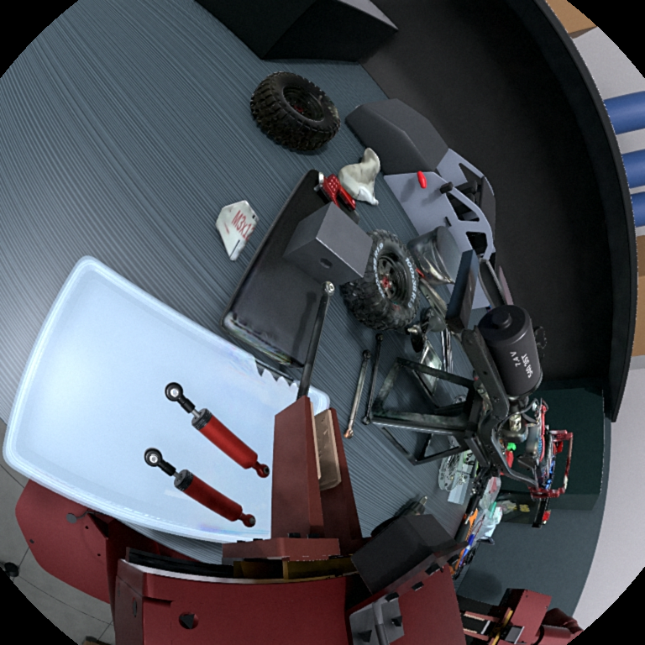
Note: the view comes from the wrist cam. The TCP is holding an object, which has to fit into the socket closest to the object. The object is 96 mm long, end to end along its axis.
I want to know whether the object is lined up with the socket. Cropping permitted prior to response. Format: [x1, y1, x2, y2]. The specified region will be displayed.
[300, 230, 400, 330]
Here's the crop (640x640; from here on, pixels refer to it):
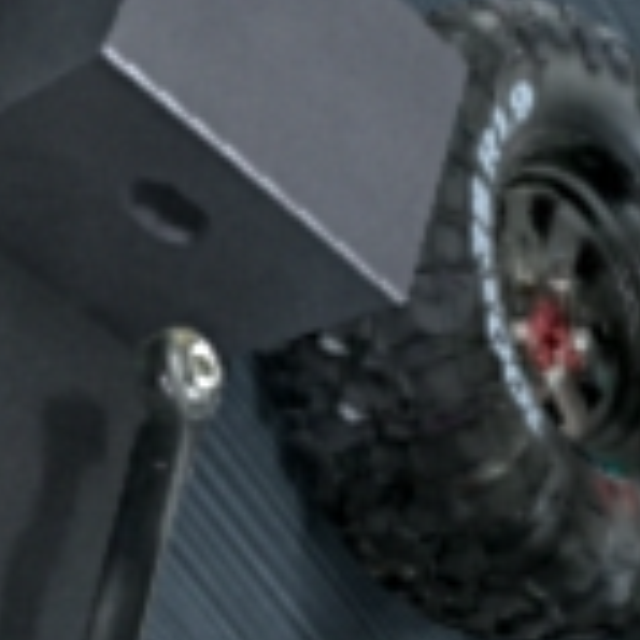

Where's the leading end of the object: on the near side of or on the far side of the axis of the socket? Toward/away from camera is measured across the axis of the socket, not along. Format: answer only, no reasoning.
near side

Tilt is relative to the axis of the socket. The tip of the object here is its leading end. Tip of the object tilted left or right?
Left

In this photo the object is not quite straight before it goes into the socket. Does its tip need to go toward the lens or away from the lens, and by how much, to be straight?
Toward the lens, 7°

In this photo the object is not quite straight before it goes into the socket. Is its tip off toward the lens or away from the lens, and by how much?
Away from the lens, 7°
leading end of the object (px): (185, 340)
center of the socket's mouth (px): (165, 212)
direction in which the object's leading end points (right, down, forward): [0.19, -0.85, 0.49]
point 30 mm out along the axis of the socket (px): (81, 442)

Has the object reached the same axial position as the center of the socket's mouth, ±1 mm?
no
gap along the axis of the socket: 16 mm
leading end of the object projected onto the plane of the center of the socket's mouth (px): (226, 221)
